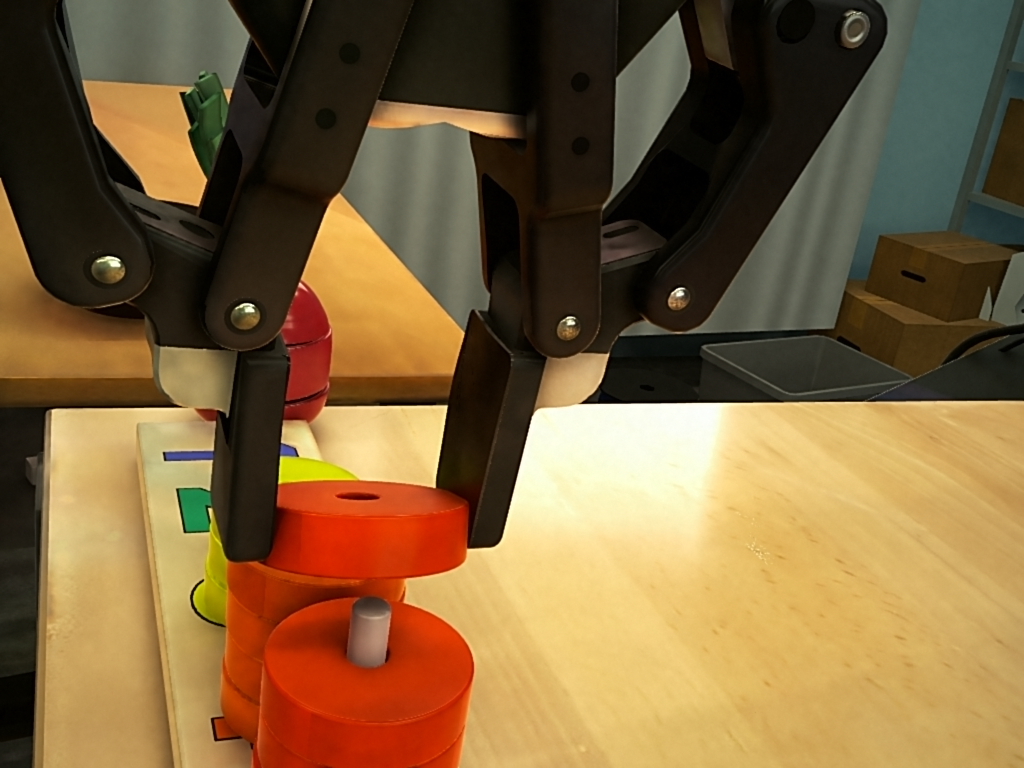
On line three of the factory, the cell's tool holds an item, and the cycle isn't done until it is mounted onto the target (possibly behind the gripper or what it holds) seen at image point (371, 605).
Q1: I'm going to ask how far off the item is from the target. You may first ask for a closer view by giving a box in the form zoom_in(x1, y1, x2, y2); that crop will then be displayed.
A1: zoom_in(160, 370, 540, 750)
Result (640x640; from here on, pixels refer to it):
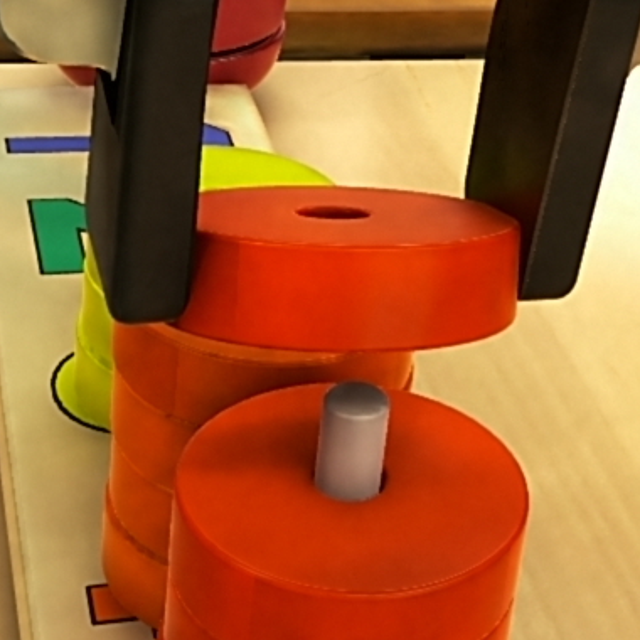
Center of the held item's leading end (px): (334,311)
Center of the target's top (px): (356,396)
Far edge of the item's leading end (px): (343,276)
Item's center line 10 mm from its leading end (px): (339,214)
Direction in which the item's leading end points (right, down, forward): [-0.06, 1.00, 0.06]
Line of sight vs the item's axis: 78 degrees
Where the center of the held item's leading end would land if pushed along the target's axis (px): (327,380)

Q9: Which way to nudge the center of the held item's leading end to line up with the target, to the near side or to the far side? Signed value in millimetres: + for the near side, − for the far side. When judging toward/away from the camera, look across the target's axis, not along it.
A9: 2.5

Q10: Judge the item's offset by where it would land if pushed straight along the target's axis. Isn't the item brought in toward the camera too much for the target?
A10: No

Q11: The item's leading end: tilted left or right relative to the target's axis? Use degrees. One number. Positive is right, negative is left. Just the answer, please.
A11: 4

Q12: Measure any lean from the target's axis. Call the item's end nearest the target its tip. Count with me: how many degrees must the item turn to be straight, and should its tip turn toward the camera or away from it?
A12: 19 degrees, away from the camera.

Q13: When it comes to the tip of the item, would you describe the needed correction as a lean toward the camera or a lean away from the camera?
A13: Away
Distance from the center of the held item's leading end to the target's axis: 4.0 mm
